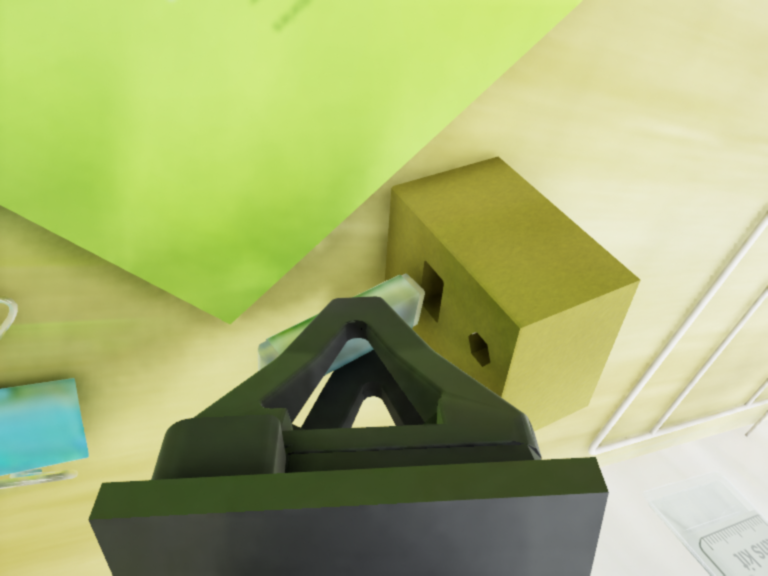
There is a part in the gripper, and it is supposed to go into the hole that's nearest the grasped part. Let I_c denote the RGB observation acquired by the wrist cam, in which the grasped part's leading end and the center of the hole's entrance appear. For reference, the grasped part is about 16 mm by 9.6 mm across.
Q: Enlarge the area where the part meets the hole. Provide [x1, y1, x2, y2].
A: [360, 230, 490, 360]
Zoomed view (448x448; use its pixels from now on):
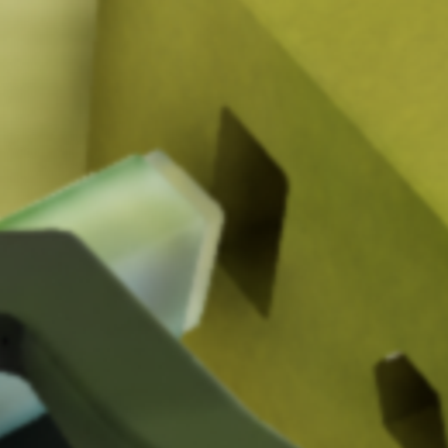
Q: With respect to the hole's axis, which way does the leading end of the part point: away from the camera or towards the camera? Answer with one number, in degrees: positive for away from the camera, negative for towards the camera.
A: 7
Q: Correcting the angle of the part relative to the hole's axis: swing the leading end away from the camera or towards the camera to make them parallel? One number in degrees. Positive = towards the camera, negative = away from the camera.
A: 7
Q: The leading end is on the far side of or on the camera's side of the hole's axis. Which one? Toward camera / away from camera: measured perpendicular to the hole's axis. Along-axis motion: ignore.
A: Far side
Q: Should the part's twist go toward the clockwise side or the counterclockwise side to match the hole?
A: counterclockwise
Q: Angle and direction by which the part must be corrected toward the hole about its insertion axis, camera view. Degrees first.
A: 4° counterclockwise
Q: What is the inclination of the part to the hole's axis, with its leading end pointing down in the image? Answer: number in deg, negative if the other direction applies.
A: -6
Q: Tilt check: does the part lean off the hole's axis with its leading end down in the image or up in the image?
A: Up
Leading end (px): (184, 235)
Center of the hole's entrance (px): (245, 213)
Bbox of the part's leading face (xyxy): [140, 142, 231, 325]
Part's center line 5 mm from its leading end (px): (139, 258)
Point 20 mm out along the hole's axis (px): (33, 289)
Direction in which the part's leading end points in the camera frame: [0.79, -0.38, 0.49]
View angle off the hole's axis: 64 deg
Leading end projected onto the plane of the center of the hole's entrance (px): (204, 227)
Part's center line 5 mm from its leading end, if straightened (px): (133, 253)
